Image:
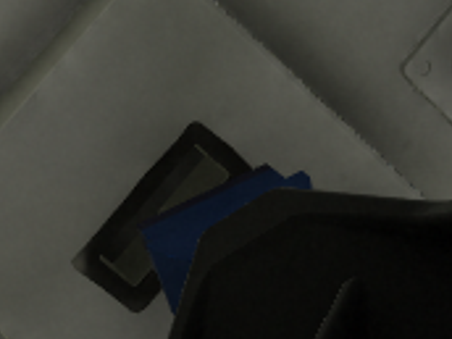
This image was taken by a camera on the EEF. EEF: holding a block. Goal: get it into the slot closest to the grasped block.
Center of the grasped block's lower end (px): x=209, y=215
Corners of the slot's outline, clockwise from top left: x=195, y=142, x=234, y=176, x=137, y=291, x=96, y=258
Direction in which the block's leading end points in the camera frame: [-0.40, -0.19, 0.89]
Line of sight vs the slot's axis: 26 deg
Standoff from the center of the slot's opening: 9.4 mm
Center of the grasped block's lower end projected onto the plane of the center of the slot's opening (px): x=185, y=194
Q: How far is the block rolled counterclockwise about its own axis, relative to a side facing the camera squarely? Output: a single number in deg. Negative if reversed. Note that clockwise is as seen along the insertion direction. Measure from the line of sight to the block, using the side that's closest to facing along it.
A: -25
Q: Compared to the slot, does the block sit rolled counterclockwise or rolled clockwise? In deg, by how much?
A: Clockwise, 27 deg
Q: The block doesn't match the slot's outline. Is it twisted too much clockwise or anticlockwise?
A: clockwise
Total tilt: 1 deg
